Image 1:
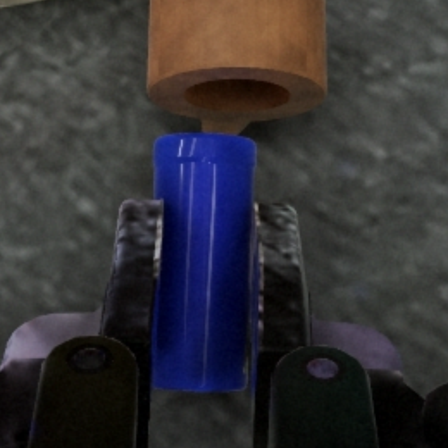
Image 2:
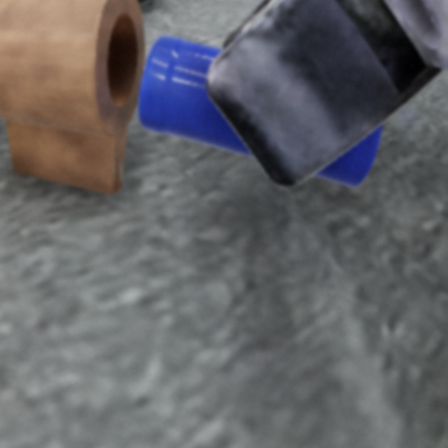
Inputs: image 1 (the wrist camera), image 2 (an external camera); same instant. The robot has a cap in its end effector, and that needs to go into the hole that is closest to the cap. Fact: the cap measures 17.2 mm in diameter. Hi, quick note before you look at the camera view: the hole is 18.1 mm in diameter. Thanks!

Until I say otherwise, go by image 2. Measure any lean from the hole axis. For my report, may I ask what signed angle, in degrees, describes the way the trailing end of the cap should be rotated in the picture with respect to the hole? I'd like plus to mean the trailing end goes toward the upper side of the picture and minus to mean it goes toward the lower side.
+7°
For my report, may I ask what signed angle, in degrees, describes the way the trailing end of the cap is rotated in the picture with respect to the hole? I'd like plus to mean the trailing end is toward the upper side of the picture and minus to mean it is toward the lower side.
-7°
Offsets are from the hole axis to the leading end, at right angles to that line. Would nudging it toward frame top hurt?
No
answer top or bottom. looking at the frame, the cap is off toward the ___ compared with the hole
bottom
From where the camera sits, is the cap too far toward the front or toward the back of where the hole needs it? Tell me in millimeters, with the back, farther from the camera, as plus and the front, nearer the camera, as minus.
-4 mm
